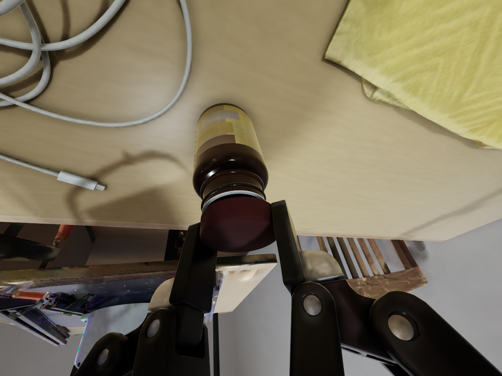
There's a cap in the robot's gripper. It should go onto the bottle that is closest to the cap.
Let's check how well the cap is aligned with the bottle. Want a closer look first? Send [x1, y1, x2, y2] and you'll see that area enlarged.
[180, 170, 300, 290]
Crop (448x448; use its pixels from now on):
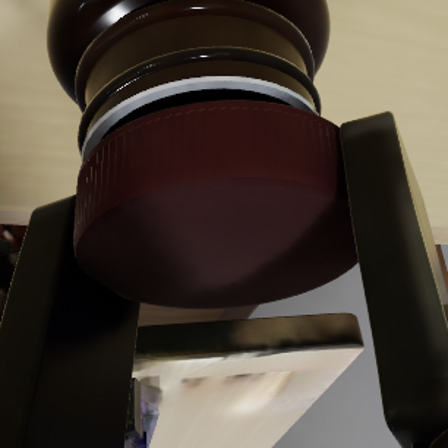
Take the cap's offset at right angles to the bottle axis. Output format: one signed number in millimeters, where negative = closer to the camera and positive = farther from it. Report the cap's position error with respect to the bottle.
3.0
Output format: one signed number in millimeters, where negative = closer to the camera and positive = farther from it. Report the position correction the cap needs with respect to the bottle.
-3.0
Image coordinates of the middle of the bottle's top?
(207,158)
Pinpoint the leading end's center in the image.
(223,185)
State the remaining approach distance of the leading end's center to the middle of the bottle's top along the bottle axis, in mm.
3.1 mm
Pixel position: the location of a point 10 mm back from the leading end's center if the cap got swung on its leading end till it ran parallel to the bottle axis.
(232,249)
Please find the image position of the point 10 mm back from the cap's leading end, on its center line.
(227,250)
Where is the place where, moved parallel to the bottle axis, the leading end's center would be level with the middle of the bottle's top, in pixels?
(221,168)
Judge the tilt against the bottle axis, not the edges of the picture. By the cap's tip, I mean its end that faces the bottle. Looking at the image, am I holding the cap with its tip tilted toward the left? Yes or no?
No
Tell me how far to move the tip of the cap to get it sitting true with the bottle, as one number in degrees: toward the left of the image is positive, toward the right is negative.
4°
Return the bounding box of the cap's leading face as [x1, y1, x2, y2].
[77, 99, 362, 248]
